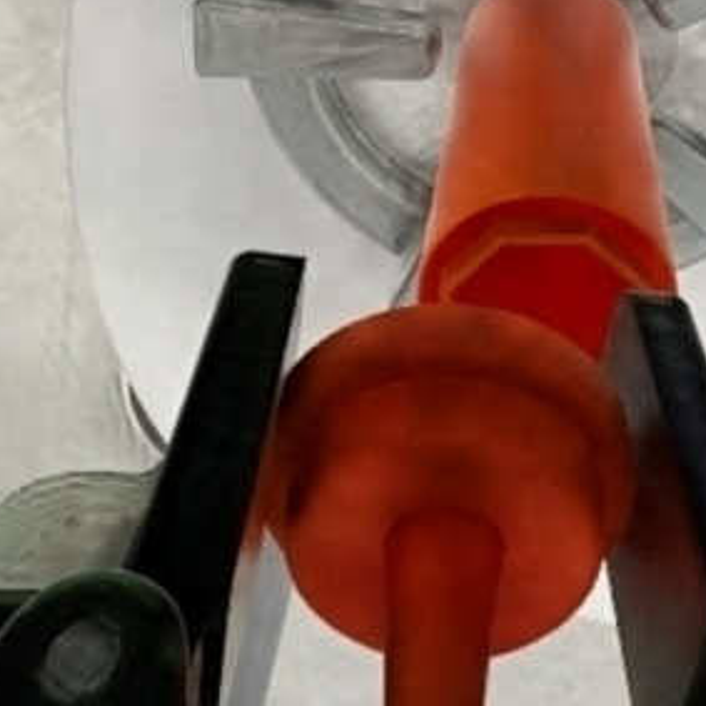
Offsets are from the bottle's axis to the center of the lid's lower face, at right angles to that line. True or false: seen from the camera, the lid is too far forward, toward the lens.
True
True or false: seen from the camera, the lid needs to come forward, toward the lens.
False
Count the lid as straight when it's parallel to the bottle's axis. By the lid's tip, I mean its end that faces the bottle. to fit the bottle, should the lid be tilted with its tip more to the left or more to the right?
right
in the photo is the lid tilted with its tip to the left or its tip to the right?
left
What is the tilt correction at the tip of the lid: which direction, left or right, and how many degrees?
Right, 4.2°
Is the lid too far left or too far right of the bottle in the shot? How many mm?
Left, 10 mm
